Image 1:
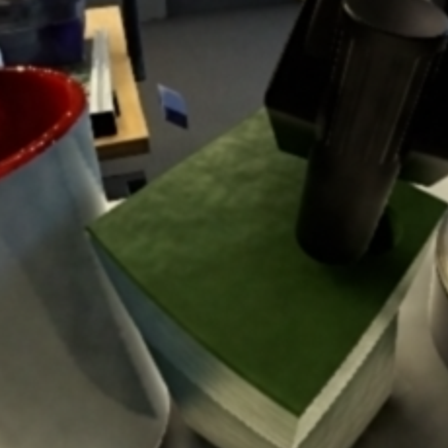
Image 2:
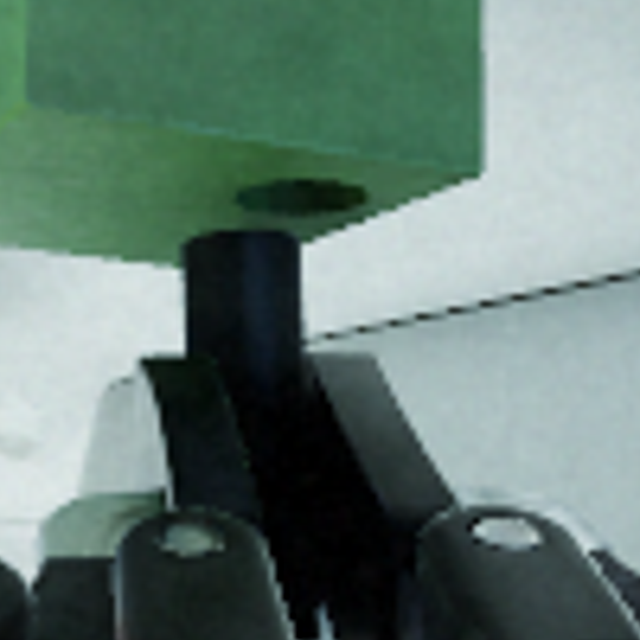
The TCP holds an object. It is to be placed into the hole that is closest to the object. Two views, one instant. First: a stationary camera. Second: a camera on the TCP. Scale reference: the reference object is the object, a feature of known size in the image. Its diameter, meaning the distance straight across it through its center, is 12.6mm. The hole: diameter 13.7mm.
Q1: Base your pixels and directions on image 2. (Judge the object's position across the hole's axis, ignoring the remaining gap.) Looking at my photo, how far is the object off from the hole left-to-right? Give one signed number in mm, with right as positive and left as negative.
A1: -6.1 mm
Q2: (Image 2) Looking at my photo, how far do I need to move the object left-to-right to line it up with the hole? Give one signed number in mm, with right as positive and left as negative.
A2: +6.1 mm
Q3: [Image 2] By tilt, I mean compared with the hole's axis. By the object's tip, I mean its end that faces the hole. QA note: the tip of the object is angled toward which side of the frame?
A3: Left
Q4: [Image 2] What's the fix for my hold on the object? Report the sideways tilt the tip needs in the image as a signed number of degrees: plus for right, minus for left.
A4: 3°
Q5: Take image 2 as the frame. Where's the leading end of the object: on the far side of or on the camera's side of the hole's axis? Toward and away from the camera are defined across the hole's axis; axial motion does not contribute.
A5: far side
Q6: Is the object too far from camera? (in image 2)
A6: Yes
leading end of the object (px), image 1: (332, 234)
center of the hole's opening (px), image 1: (365, 224)
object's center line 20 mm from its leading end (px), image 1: (356, 152)
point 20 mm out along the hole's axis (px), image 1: (387, 146)
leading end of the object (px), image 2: (240, 242)
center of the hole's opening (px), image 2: (300, 198)
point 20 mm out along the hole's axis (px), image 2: (298, 392)
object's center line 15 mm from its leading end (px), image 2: (246, 382)
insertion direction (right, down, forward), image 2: [0.04, -0.99, 0.15]
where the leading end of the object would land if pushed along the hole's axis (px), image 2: (240, 212)
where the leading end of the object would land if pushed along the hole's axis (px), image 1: (330, 245)
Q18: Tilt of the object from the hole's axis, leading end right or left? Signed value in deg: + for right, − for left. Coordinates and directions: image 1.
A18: -3
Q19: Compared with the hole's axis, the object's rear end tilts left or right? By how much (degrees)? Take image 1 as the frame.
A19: 3° right
